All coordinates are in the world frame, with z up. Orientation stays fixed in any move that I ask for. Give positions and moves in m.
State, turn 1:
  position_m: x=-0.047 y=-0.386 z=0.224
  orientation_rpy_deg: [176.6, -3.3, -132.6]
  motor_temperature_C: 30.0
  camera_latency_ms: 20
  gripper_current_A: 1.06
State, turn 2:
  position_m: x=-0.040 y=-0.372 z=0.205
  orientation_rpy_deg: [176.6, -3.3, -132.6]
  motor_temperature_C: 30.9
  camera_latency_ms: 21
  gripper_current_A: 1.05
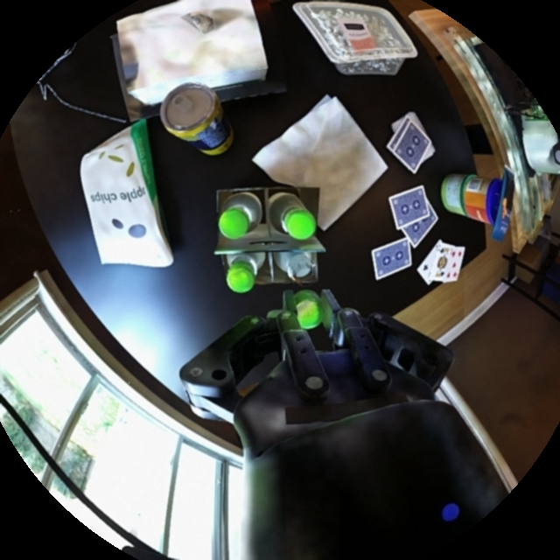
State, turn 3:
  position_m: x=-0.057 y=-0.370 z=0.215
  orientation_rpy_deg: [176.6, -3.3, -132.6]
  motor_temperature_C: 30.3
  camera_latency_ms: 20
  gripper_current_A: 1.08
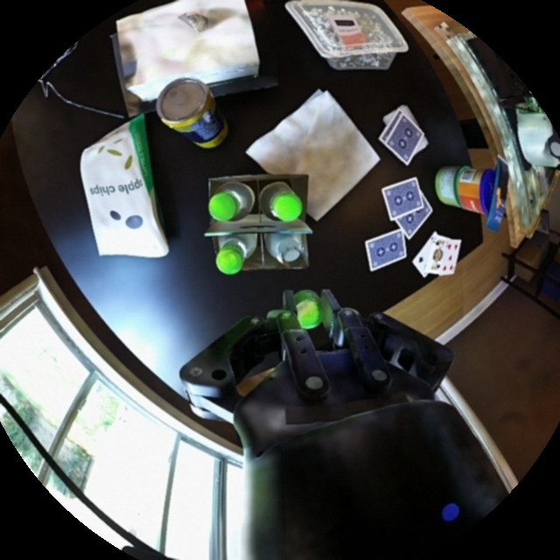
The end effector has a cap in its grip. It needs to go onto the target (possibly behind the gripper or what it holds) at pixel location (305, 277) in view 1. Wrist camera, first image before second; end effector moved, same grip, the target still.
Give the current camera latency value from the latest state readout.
20 ms
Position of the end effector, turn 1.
x=-0.047 y=-0.386 z=0.224
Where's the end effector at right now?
x=-0.057 y=-0.370 z=0.215
